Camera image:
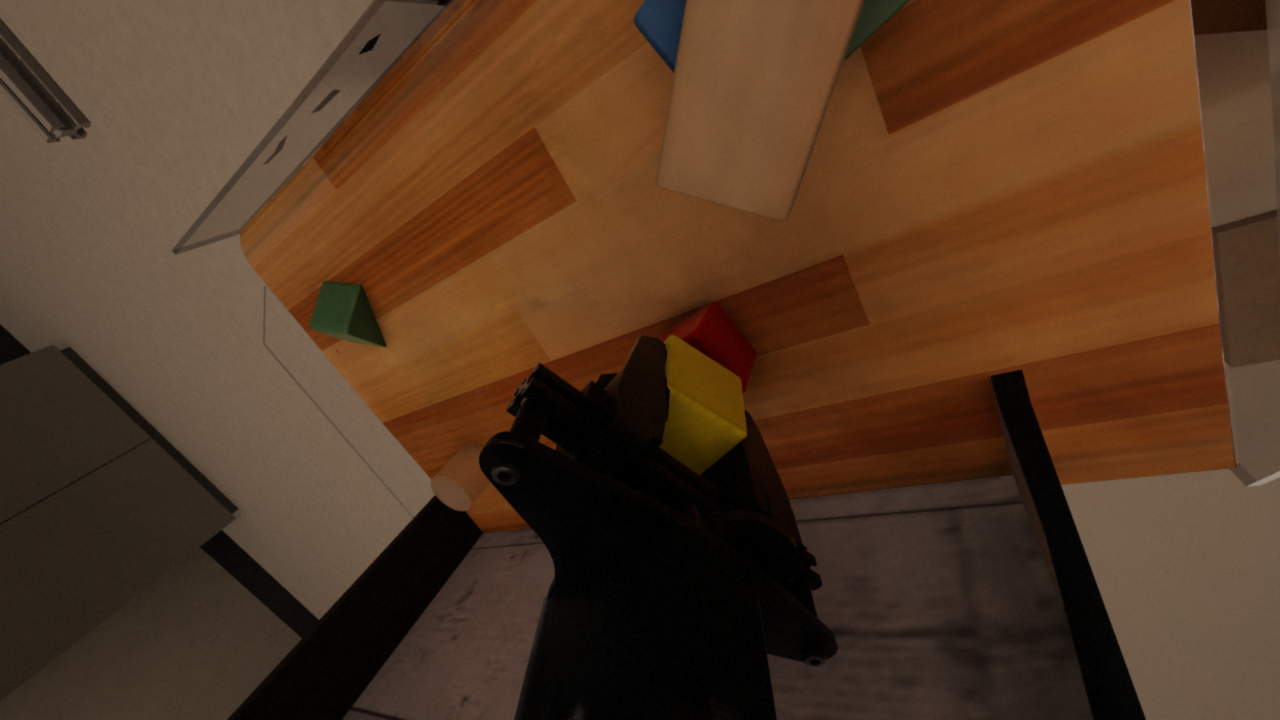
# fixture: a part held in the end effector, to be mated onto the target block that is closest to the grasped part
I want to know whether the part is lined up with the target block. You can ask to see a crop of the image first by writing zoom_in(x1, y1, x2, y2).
zoom_in(570, 240, 790, 460)
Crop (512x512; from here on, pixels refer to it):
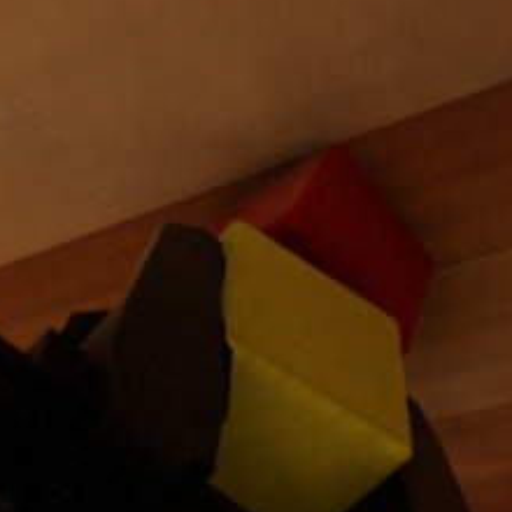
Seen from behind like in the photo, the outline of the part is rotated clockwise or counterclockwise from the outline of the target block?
counterclockwise
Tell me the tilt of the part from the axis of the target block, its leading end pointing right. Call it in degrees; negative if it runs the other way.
-14
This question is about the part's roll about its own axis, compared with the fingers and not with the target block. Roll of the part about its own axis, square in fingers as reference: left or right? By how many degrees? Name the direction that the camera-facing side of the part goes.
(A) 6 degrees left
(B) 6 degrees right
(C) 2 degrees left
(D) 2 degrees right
A
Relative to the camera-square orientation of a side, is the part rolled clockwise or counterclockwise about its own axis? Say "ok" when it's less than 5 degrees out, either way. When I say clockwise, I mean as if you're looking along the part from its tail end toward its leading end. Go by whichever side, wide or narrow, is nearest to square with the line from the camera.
clockwise
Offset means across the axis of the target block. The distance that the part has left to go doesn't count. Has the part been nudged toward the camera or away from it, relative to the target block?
Toward it
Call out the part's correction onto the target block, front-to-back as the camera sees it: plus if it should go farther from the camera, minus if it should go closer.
+7 mm
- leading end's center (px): [258, 331]
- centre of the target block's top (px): [282, 324]
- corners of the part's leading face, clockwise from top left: [236, 212], [401, 319], [278, 435], [122, 343]
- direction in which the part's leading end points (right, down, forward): [0.10, -0.57, 0.82]
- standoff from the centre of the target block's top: 13 mm
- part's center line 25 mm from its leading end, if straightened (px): [205, 435]
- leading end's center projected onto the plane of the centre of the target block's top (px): [281, 287]
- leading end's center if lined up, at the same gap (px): [260, 370]
